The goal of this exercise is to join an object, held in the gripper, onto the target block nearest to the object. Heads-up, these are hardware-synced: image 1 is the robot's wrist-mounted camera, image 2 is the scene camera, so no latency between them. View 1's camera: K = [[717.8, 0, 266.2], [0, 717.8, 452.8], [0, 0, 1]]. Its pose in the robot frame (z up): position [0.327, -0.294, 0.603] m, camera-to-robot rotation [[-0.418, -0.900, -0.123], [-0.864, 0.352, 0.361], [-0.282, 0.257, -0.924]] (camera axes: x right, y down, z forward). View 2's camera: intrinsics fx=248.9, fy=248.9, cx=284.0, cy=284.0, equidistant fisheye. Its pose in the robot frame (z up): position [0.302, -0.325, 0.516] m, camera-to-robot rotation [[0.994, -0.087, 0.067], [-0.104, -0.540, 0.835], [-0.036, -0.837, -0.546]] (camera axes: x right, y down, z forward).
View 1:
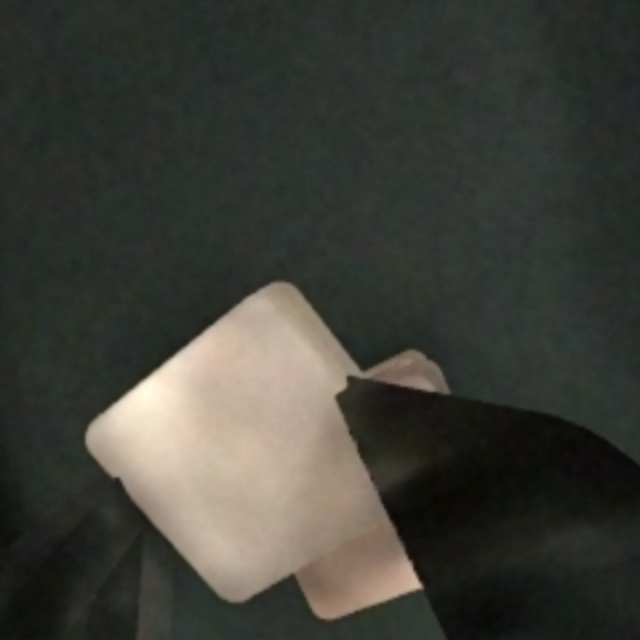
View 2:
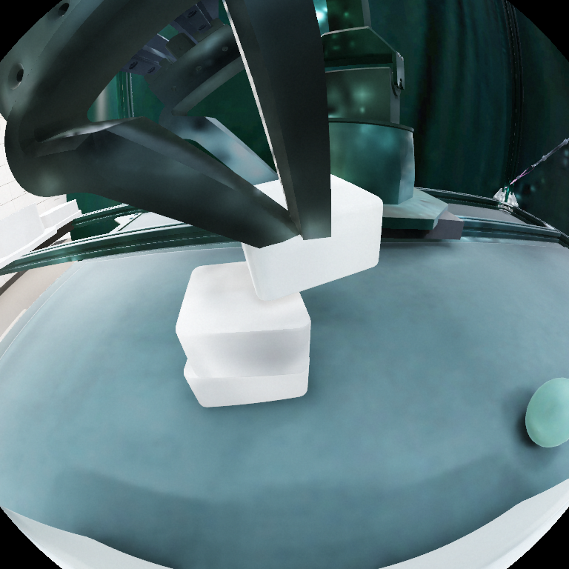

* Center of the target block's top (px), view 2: x=239, y=288

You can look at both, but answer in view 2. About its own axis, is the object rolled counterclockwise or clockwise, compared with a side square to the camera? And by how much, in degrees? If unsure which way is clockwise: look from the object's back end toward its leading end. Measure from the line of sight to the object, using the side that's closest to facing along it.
20° counterclockwise
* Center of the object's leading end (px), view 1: x=268, y=427

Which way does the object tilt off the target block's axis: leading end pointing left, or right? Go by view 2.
Right

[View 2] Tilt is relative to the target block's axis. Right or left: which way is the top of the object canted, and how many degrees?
Left, 5 degrees
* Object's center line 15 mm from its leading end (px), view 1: x=254, y=452
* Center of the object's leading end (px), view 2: x=301, y=251

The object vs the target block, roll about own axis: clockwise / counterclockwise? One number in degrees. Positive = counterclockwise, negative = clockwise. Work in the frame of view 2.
10
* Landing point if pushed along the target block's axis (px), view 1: x=278, y=419

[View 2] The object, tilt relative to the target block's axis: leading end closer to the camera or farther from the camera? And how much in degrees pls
6° farther

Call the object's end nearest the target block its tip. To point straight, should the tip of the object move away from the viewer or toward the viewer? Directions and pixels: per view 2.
toward
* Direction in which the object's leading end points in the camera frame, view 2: [0.12, 0.77, 0.63]
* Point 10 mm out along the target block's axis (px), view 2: x=235, y=261

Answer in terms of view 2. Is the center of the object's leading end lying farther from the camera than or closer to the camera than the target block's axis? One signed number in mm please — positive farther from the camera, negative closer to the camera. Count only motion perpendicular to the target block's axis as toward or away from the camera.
10

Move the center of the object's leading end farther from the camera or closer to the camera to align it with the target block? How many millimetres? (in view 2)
10 mm closer
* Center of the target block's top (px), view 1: x=367, y=506
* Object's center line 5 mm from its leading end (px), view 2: x=300, y=239
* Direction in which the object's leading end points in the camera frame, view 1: [0.16, -0.31, 0.94]
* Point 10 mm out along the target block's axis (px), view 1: x=359, y=524

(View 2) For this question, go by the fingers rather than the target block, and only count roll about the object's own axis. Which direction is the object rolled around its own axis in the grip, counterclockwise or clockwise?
Counterclockwise

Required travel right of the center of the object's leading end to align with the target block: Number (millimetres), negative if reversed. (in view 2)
-22
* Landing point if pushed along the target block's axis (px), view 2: x=302, y=269
